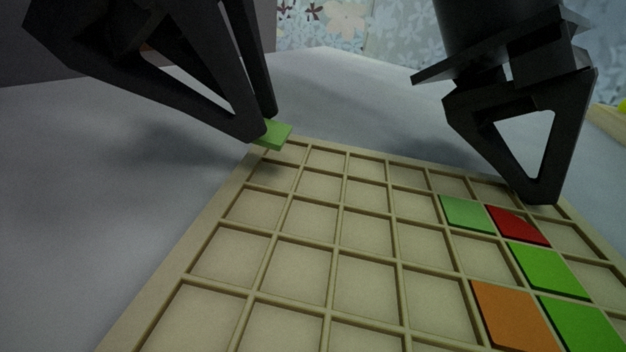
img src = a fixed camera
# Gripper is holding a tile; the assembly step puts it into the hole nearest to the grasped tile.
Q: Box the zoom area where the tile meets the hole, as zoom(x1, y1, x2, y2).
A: zoom(210, 90, 340, 220)
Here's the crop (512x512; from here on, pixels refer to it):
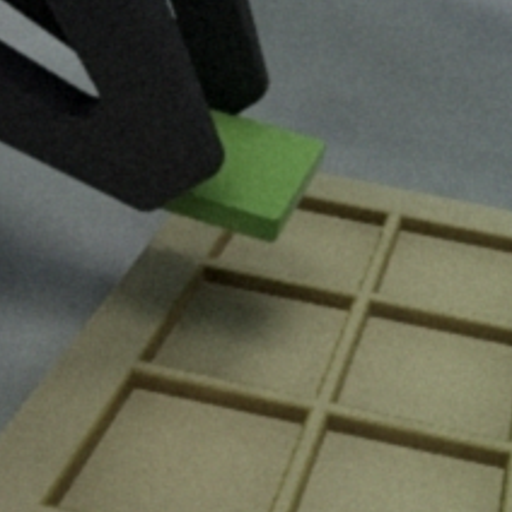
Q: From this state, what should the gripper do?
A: Tilt the tile's top 6 deg left, pivoting on its bottom. Shift the tile 6.3 mm right and 3.9 mm to the near side. Then push it straight in.
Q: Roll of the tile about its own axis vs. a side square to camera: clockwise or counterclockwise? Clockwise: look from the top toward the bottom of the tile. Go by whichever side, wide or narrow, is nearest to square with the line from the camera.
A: clockwise
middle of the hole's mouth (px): (254, 325)
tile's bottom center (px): (216, 176)
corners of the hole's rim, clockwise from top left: (203, 264), (355, 296), (314, 397), (140, 359)
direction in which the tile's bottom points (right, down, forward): [-0.23, 0.76, 0.60]
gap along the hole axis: 23.5 mm
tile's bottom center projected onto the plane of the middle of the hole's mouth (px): (214, 309)
